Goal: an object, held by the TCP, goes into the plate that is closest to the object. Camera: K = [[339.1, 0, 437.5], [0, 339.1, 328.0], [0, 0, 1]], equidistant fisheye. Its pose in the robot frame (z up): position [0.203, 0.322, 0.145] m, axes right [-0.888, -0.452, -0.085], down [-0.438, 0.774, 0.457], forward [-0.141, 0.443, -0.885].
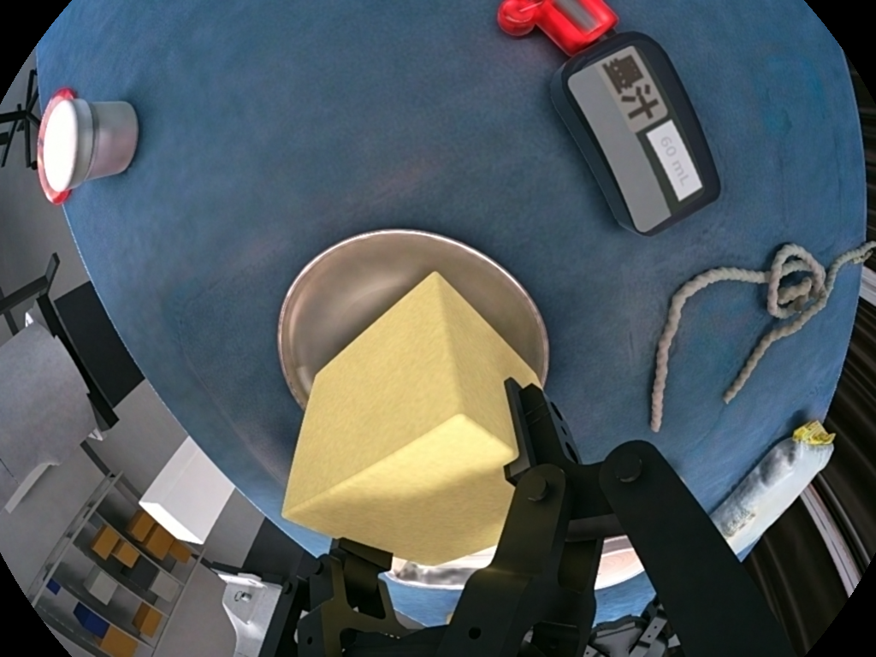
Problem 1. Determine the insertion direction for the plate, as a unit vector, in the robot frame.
[0.00, 0.00, -1.00]
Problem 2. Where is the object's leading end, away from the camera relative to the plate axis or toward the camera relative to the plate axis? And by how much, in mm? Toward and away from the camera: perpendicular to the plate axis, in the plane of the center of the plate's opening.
toward, 11.2 mm
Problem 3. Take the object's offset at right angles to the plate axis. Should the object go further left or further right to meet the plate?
left
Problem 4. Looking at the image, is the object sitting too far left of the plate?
No
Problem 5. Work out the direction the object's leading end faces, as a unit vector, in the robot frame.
[0.20, -0.02, -0.98]
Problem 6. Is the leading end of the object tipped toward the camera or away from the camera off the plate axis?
toward
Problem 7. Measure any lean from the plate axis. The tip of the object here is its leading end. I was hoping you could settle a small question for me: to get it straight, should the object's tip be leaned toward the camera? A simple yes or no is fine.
No
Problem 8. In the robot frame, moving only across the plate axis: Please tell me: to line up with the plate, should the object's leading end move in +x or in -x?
+x
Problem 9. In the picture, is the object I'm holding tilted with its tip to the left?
Yes
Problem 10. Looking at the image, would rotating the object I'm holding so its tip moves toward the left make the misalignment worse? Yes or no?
Yes
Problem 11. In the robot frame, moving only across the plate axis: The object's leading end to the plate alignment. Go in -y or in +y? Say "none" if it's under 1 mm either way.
+y
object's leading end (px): (428, 375)
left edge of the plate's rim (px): (277, 341)
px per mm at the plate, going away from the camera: 1.7
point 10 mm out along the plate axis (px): (401, 388)
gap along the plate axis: 11.1 mm
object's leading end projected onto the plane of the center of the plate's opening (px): (430, 361)
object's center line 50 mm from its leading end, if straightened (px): (411, 465)
